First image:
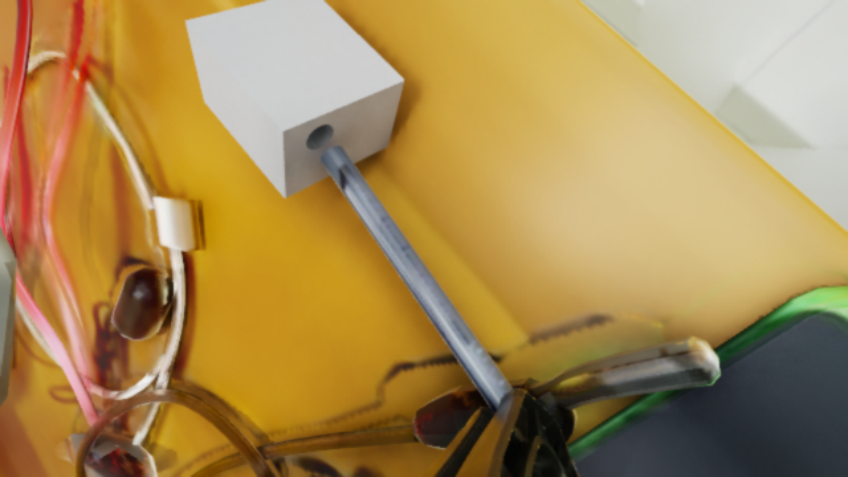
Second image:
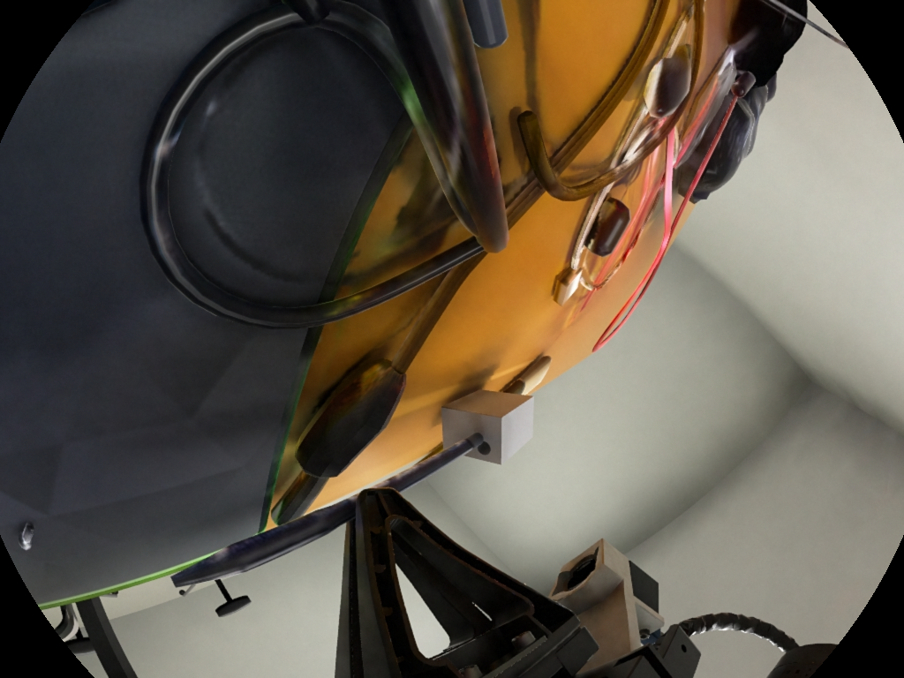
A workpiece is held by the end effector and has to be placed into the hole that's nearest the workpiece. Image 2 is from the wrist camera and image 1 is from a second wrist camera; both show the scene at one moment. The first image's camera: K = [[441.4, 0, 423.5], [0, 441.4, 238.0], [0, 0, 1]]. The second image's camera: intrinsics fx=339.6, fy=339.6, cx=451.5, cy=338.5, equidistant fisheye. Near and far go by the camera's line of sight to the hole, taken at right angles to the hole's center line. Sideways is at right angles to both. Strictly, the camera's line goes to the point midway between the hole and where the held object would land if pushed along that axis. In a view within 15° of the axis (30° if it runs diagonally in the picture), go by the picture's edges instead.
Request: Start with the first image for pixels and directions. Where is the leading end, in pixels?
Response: (331, 154)
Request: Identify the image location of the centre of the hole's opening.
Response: (320, 137)
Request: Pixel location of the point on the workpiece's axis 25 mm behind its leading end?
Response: (381, 225)
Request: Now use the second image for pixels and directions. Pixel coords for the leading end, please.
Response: (477, 438)
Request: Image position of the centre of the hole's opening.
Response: (483, 448)
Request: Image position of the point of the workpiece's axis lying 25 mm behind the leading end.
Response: (454, 452)
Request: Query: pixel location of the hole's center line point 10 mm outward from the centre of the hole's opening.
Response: (474, 454)
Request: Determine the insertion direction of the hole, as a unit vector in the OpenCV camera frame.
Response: [0.58, -0.11, 0.81]
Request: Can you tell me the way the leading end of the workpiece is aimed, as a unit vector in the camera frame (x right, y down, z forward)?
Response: [0.51, -0.02, 0.86]
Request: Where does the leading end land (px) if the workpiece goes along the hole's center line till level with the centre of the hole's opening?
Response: (479, 437)
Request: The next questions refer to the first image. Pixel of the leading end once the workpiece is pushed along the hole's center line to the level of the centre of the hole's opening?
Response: (326, 148)
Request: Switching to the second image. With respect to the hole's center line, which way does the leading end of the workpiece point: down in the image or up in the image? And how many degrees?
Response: 1° down
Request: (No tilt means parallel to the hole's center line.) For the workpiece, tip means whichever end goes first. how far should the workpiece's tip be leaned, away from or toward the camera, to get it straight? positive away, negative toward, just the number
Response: -7°
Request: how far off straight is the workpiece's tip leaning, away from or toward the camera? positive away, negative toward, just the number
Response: +7°
